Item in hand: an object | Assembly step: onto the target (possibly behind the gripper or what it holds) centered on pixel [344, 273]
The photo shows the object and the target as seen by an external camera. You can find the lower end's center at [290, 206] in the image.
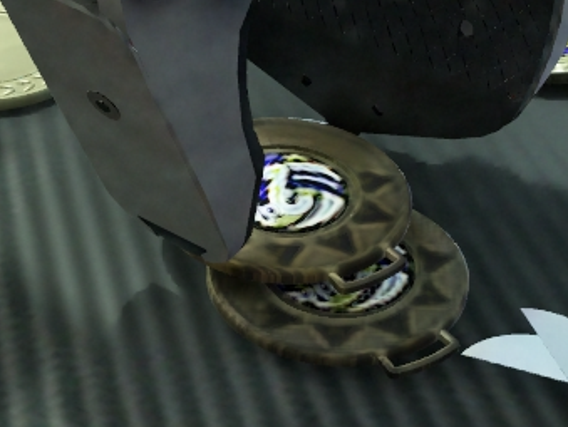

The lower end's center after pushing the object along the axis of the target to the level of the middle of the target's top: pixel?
[289, 224]
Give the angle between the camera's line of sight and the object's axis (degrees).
52
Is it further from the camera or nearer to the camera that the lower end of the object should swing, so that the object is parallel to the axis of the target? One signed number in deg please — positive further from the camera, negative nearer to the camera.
-1
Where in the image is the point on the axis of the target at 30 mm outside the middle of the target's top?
[358, 84]
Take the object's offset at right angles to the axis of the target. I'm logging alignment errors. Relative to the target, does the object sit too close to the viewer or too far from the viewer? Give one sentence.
It sits too far from the viewer.
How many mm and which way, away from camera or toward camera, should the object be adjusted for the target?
10.7 mm toward the camera.
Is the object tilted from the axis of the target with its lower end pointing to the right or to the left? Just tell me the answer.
left
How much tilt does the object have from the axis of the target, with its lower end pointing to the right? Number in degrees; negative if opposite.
-2
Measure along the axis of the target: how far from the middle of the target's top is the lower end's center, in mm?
3.2 mm
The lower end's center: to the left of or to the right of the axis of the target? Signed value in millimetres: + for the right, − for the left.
-8.3
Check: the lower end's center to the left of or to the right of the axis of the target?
left
